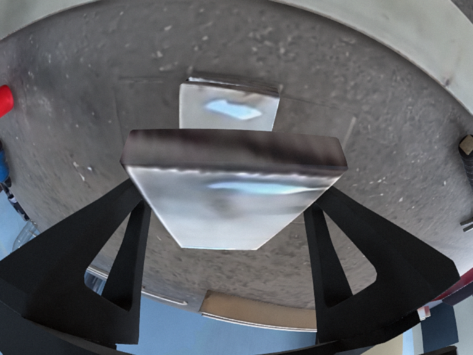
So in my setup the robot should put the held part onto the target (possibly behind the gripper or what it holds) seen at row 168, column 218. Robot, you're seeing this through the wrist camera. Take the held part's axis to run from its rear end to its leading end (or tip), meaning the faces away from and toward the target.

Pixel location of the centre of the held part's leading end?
(223, 209)
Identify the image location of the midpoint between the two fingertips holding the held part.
(229, 181)
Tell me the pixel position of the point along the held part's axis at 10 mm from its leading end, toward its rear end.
(223, 223)
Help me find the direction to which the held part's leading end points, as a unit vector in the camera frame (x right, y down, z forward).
[-0.01, -0.87, 0.49]
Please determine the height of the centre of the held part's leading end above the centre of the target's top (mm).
59 mm
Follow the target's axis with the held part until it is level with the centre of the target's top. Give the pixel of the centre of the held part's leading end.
(237, 157)
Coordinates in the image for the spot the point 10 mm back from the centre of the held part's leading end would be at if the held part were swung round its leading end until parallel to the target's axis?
(220, 221)
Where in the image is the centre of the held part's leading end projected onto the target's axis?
(201, 219)
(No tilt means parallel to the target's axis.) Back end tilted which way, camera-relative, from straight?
Away from the camera.
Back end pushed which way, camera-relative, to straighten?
Toward the camera.
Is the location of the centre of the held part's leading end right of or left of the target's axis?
right
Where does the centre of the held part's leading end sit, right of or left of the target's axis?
right
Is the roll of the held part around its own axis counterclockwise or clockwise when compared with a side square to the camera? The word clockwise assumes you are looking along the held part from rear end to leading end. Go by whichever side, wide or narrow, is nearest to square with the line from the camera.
clockwise
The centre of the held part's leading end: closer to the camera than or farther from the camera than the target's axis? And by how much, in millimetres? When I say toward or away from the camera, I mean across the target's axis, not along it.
closer, 19 mm
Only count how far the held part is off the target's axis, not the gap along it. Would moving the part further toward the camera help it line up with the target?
No
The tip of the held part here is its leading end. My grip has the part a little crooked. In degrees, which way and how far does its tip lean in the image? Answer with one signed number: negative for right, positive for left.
14°
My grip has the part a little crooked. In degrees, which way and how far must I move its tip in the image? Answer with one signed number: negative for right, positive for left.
-14°
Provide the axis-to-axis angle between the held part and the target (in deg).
22 deg
